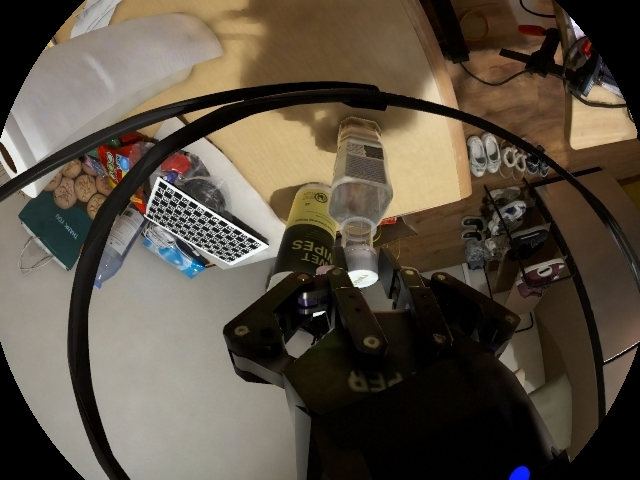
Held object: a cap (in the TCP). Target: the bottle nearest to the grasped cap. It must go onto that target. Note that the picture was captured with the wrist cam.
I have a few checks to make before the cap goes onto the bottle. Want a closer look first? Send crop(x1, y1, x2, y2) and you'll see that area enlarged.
crop(290, 200, 390, 300)
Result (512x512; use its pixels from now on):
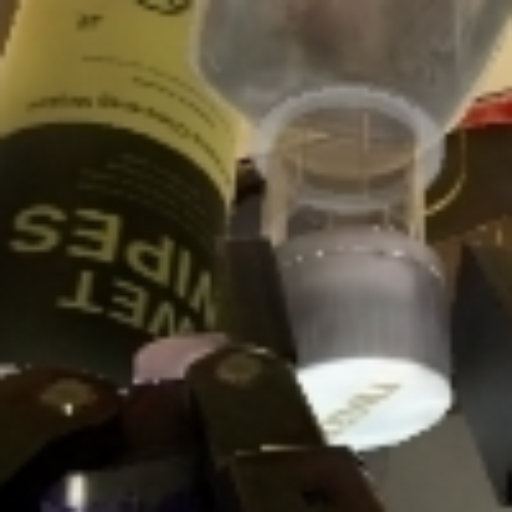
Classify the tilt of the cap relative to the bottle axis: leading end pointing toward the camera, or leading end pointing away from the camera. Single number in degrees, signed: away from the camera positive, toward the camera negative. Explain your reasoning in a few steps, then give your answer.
If it were straight, the cap would be seen about 54° from end-on
It's seen about 57° from end-on
Its rear end leans 57 - 54 = 3° away from the camera, so its leading end points toward the camera
Final answer: -3
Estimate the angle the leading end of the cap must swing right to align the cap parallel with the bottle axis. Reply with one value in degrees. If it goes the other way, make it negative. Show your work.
Leading end at [342, 286]
20 mm back along its center line: [354, 399]
If it were straight, that would be at [335, 397]
The difference has a component of 18.7 px right
At about 6.81 px/mm, that's 18.7 / 6.81 = 2.7 mm
Its rear end leans asin(2.7 / 20) = 8° that way, so its leading end points left
Final answer: 8
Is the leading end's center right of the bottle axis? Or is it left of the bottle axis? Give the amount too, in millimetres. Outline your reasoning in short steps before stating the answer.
Leading end at [342, 286], bottle at [343, 248]
Gap along the axis ≈ 7.7 mm
Pushed straight on, it lands at [344, 246]
Its miss has a component of 0.2 px right
Scale that way ≈ 6.24 px/mm
Offset = 0.2 / 6.24 = 0.0 mm
Final answer: 0.0 mm
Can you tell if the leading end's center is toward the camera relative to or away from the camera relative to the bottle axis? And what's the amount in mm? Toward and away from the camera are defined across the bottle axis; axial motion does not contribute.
Toward, 0.3 mm
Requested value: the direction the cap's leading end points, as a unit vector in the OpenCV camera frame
[0.00, -0.79, 0.61]
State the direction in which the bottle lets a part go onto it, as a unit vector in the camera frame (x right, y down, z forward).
[0.14, -0.77, 0.62]
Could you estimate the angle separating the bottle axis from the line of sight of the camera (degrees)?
53°
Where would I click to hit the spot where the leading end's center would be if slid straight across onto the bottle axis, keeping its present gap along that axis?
[341, 287]
